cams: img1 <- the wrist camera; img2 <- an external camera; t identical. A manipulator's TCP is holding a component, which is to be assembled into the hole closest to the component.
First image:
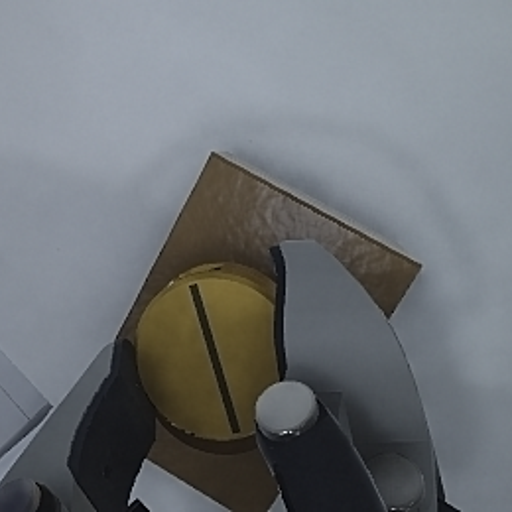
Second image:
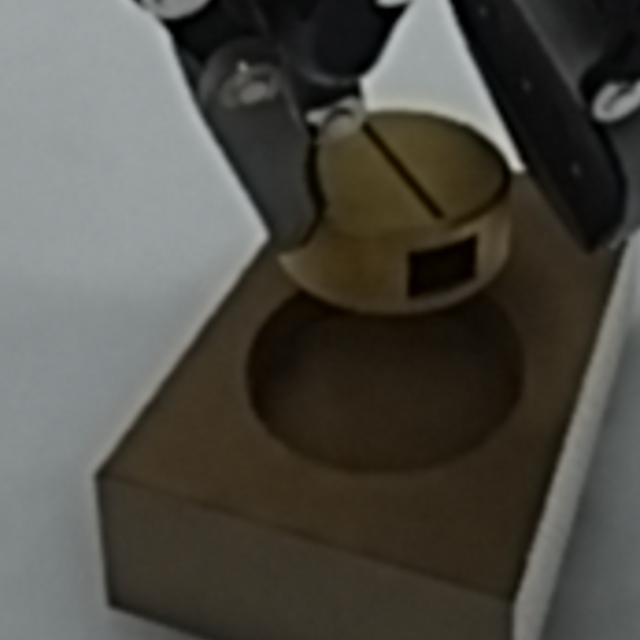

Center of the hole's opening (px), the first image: [217, 380]
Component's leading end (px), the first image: [223, 335]
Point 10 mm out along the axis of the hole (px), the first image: [211, 399]
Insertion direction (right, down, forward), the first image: [0.15, -0.10, 0.98]
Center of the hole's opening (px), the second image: [386, 359]
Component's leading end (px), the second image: [393, 243]
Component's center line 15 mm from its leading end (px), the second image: [395, 168]
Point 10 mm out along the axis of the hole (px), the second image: [387, 310]
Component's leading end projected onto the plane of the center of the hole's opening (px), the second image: [393, 284]
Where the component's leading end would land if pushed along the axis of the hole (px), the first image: [228, 323]
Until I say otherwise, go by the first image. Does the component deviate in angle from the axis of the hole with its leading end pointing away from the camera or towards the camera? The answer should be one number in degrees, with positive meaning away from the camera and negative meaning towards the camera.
4
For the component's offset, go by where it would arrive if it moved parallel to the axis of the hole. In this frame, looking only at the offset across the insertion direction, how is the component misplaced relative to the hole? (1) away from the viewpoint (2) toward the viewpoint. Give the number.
2
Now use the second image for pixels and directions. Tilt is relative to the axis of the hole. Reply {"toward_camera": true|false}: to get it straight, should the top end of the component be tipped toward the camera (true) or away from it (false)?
{"toward_camera": true}
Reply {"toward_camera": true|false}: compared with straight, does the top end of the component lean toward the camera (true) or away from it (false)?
{"toward_camera": false}
